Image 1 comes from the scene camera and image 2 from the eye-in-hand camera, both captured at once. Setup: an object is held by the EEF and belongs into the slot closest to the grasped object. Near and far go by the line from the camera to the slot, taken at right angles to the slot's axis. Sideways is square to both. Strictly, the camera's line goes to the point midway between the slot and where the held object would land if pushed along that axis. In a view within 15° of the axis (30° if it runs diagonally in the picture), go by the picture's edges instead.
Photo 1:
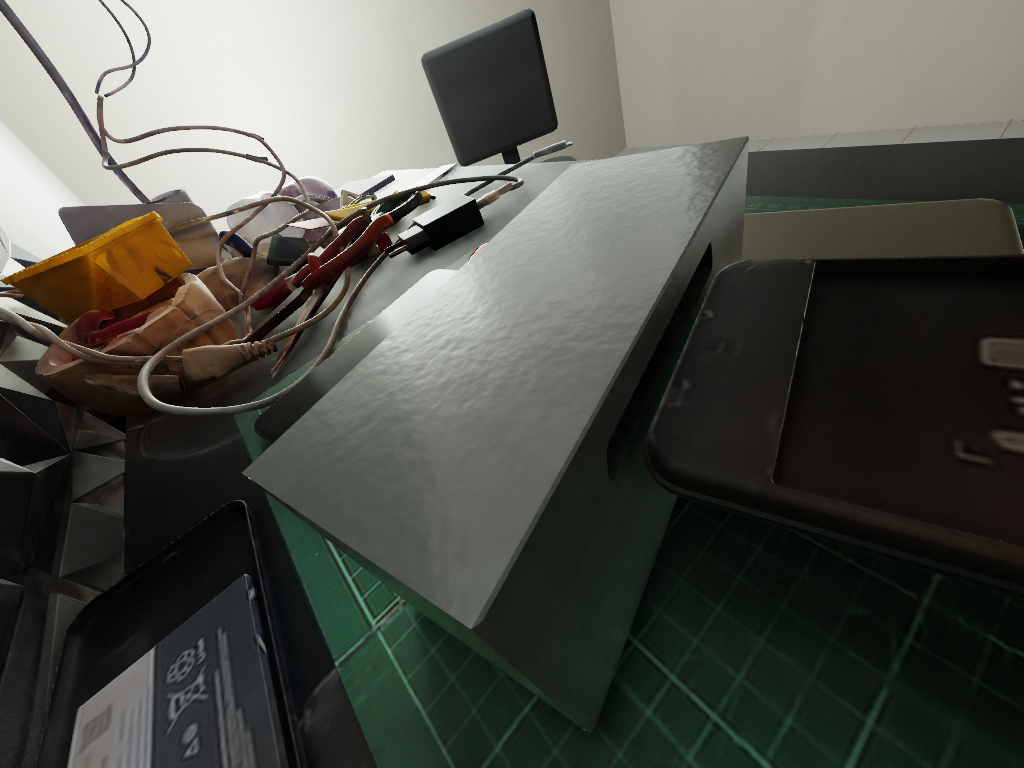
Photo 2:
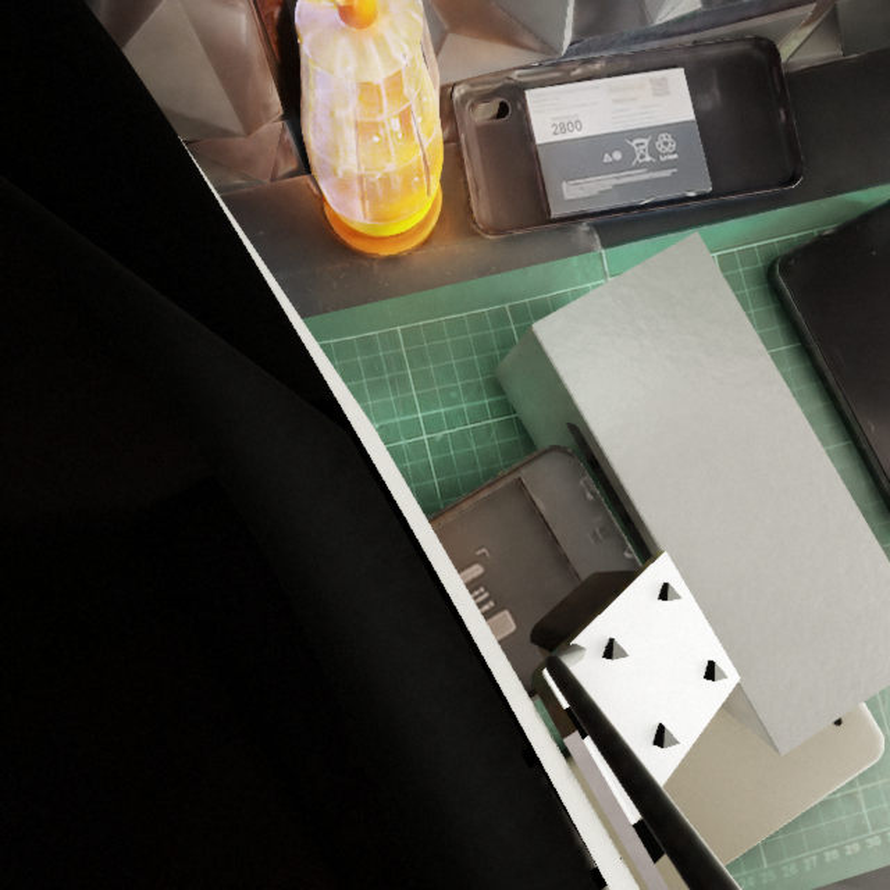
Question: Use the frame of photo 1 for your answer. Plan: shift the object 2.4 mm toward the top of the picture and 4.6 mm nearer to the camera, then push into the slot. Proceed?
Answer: Yes. It's already straight, so go ahead.
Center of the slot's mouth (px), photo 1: [670, 339]
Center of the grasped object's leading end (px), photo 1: [681, 351]
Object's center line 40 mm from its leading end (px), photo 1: [928, 376]
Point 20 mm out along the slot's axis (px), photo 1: [779, 349]
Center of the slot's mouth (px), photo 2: [625, 517]
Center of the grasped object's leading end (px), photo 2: [618, 523]
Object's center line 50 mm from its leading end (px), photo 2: [490, 603]
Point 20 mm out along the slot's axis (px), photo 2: [572, 549]
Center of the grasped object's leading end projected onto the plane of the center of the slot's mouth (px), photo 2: [621, 521]
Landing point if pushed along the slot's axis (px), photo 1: [674, 350]

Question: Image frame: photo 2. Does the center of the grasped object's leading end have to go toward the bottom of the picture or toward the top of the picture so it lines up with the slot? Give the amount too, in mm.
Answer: Up, 0.4 mm
